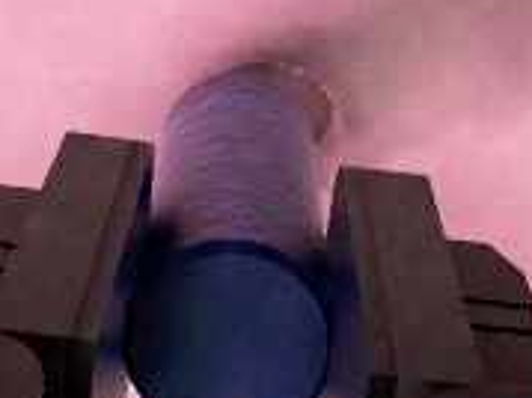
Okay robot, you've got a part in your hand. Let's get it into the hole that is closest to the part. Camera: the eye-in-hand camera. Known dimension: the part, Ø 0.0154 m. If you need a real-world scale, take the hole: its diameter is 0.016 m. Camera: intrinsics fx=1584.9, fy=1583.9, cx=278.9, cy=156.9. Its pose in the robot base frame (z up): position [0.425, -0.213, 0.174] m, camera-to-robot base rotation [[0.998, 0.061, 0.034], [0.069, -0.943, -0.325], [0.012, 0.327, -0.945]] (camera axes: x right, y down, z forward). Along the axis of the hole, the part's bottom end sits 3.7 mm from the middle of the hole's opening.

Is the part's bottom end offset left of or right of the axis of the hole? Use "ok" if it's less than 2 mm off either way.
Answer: Left
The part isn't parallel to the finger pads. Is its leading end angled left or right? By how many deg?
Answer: Left, 1°
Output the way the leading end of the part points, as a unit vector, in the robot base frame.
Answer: [0.00, -0.04, -1.00]
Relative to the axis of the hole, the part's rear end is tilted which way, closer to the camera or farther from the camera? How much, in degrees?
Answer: Closer, 2°
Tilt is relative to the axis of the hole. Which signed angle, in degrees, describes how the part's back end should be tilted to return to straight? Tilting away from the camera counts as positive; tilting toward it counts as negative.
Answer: +2°
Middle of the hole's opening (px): (263, 139)
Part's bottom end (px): (235, 146)
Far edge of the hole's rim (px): (261, 213)
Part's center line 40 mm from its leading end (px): (231, 298)
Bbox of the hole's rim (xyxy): [184, 63, 342, 213]
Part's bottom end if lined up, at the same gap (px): (263, 151)
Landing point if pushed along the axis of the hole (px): (236, 135)
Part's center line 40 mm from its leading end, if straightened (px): (228, 315)
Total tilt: 2°
